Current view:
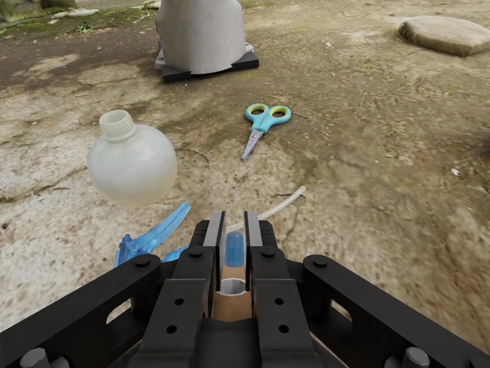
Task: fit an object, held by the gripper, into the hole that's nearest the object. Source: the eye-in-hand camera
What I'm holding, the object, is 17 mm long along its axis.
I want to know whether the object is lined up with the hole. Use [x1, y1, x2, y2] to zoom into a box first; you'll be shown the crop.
[190, 200, 290, 300]
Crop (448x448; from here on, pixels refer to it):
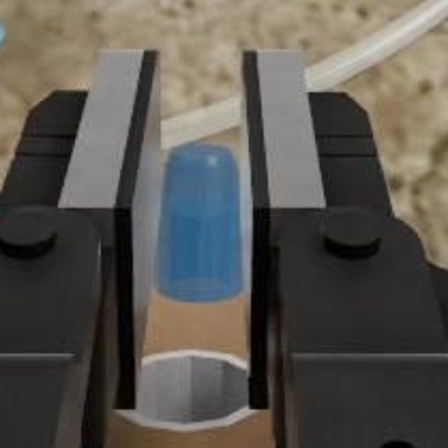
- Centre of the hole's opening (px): [187, 387]
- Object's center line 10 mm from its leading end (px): [200, 207]
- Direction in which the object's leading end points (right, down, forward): [-0.01, 1.00, 0.05]
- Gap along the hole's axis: 13.9 mm
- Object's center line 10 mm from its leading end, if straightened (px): [199, 209]
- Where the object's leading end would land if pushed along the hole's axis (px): [200, 395]
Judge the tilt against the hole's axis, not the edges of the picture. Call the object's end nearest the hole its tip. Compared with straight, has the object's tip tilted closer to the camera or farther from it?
Closer to the camera.
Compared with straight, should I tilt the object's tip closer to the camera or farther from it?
Farther from the camera.
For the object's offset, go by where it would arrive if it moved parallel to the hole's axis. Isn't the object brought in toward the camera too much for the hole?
Yes
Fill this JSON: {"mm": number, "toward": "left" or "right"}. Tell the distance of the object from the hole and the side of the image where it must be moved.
{"mm": 1.6, "toward": "left"}
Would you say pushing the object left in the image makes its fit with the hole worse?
No
